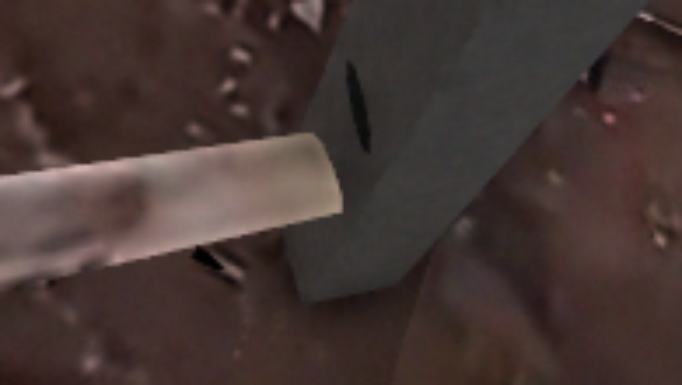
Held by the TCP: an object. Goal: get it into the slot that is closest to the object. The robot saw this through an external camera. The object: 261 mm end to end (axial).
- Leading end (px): (326, 171)
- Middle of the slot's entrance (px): (358, 107)
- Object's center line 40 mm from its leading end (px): (66, 220)
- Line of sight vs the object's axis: 55.2°
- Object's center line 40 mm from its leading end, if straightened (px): (46, 209)
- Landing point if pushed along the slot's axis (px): (377, 165)
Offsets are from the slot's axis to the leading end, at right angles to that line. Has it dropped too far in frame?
Yes
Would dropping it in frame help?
No
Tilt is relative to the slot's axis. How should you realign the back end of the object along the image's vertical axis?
Tilt it up
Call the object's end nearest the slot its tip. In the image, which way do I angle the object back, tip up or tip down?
Tip down
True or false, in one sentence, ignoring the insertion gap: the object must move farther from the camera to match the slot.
True, it must move farther from the camera.
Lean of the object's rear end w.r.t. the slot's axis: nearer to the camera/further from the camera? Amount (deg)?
Nearer, 17.4°
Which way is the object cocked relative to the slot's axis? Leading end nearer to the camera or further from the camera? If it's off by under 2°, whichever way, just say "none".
Further
